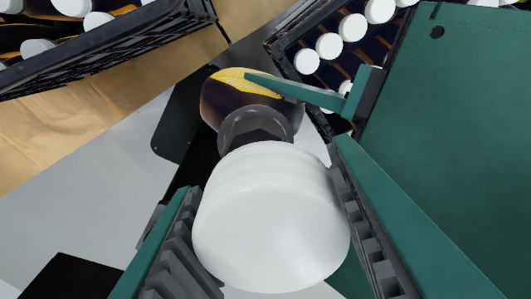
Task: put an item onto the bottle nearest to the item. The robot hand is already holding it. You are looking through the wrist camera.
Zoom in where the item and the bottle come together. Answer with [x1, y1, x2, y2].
[120, 19, 400, 299]
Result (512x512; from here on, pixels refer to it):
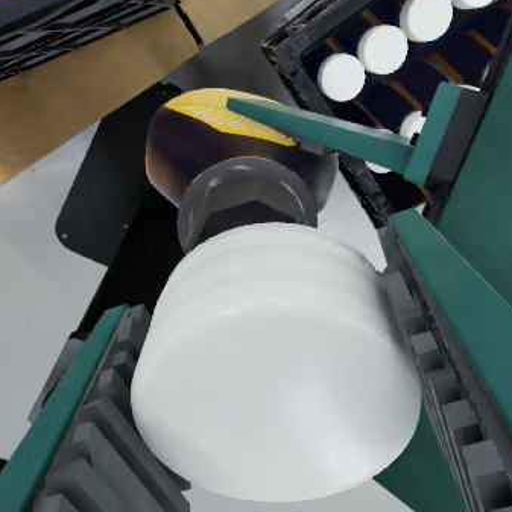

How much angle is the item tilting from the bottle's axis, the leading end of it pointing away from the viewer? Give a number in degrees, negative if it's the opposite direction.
-2.5

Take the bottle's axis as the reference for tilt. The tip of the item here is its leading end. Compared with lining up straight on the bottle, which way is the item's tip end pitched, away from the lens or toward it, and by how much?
Toward the lens, 2.5°

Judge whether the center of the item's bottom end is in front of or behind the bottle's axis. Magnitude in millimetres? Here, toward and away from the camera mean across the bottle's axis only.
in front, 5.7 mm

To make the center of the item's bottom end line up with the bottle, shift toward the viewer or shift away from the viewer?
away

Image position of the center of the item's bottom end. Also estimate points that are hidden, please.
(274, 322)

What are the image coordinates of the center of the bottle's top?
(250, 256)

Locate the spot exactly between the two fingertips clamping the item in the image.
(277, 324)

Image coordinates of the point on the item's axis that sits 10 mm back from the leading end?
(275, 368)

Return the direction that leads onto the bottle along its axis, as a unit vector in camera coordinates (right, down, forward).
[-0.08, -0.43, 0.90]

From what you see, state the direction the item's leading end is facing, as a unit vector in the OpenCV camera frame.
[0.02, -0.48, 0.88]

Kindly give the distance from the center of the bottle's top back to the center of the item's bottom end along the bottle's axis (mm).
34.8 mm

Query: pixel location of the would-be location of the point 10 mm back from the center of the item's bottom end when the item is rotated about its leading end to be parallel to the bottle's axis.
(281, 365)

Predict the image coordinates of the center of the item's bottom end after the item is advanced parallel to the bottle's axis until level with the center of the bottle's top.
(260, 233)
